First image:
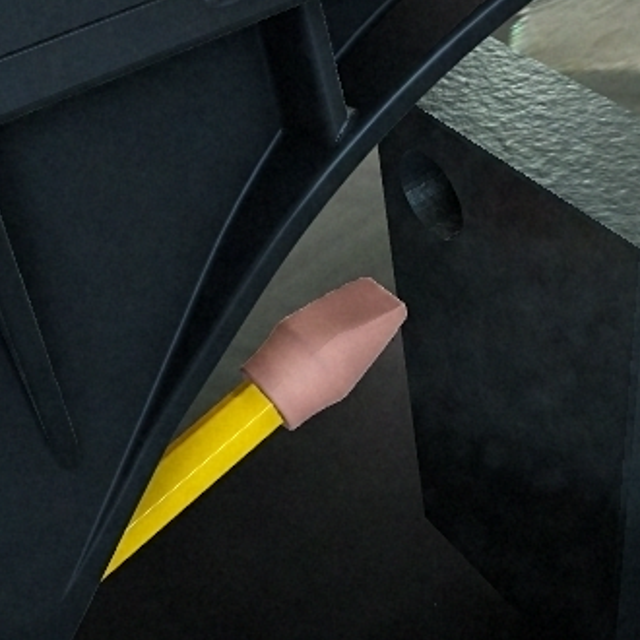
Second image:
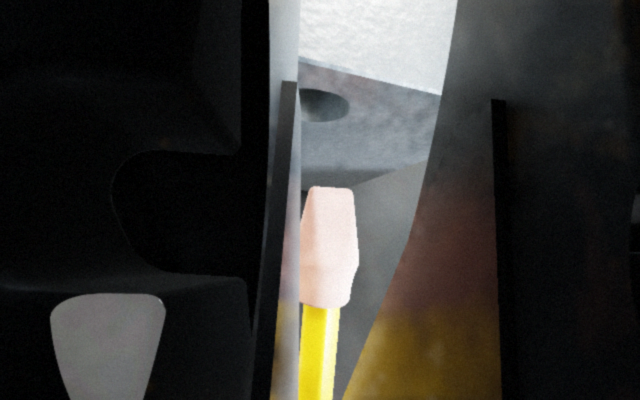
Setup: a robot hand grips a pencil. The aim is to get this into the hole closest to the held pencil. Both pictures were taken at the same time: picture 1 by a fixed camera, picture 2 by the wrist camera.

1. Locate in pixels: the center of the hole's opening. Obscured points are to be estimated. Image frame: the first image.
[430, 195]

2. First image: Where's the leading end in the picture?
[388, 293]

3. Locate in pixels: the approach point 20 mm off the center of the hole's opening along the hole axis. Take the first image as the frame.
[317, 259]

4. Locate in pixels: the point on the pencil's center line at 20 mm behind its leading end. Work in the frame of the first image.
[282, 385]

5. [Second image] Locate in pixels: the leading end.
[331, 187]

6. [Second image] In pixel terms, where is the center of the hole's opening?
[311, 107]

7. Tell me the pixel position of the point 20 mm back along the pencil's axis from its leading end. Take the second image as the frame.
[323, 283]

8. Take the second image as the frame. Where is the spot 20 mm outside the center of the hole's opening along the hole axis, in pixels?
[303, 214]

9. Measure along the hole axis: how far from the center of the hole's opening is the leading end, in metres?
0.014 m

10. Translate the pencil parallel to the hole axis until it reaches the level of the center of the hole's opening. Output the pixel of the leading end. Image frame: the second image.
[335, 124]

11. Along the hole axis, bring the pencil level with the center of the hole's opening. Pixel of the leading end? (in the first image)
[463, 249]

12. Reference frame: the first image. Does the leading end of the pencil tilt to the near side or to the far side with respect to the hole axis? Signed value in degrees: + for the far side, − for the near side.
-7

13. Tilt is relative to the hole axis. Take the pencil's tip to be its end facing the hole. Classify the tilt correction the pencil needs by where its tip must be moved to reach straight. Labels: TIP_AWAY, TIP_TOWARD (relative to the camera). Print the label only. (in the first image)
TIP_AWAY

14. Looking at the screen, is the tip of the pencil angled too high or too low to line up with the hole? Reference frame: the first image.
Too high

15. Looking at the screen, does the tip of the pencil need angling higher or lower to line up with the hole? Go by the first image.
Lower

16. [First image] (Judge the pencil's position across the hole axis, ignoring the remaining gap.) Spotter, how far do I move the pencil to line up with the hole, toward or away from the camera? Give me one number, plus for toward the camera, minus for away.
-1 mm

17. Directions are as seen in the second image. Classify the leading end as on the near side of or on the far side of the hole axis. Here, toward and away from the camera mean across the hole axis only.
Far side

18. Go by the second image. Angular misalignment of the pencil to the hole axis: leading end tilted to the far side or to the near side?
Near side

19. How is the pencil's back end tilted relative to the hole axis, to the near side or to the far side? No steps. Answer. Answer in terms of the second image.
Far side
